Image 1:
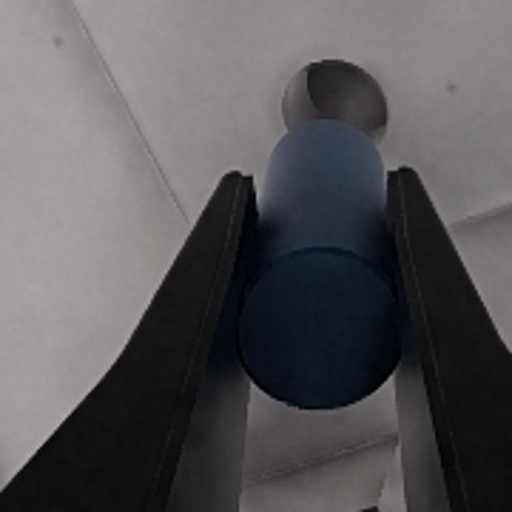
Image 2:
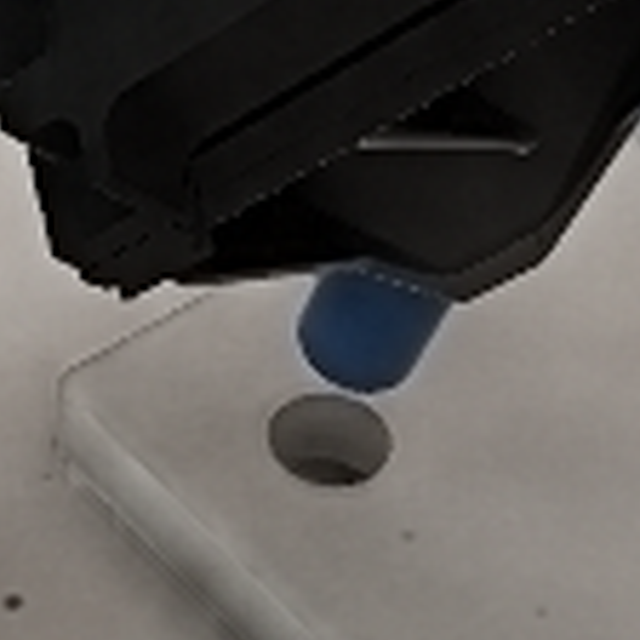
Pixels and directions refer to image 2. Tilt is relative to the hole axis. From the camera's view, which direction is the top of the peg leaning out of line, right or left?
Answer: Right
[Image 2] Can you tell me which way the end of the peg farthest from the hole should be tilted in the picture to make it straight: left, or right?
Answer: Left
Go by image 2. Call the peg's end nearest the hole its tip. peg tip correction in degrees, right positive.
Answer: 12
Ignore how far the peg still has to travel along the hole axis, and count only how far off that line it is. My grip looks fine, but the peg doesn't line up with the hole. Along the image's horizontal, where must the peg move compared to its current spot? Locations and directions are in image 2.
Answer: To the left of it.
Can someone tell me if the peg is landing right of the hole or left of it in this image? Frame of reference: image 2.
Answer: It's landing right of it.
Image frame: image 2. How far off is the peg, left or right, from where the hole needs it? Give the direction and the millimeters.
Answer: 1.9 mm right
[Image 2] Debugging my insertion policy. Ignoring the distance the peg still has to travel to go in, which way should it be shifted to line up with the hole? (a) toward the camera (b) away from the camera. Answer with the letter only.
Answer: b
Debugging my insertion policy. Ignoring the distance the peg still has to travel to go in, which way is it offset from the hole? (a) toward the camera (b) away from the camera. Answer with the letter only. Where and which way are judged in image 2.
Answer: a
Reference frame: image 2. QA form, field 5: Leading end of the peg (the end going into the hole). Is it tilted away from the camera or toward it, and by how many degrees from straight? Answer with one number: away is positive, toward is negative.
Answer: 11°
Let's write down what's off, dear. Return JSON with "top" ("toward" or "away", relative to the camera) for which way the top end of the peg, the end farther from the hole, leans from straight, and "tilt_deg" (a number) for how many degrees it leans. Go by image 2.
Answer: {"top": "toward", "tilt_deg": 11}
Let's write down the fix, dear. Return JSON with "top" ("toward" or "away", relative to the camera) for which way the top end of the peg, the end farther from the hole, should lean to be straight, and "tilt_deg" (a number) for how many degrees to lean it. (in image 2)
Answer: {"top": "away", "tilt_deg": 11}
